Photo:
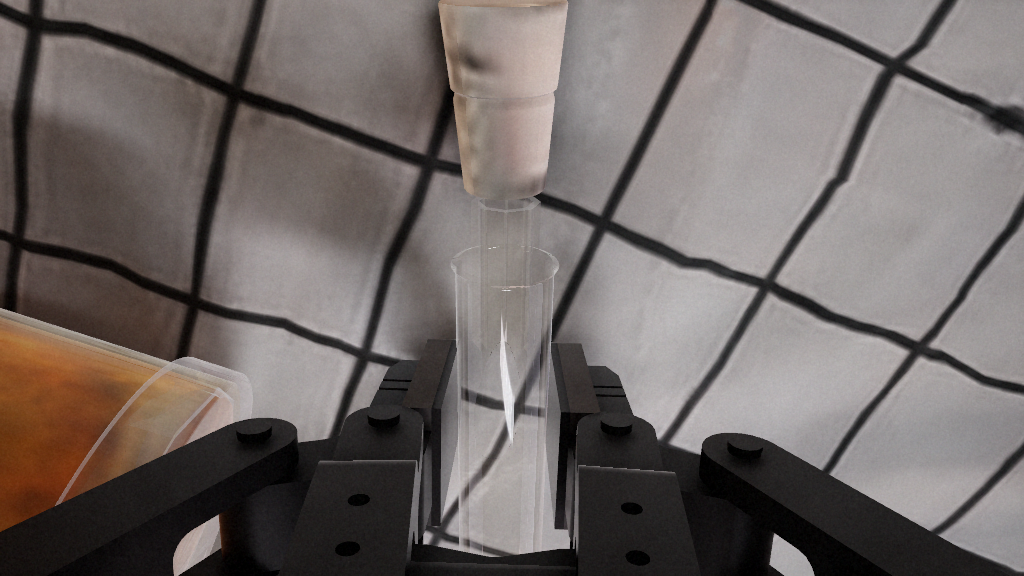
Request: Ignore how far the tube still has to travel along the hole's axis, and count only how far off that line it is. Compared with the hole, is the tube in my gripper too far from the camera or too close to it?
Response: It's too far from the camera.
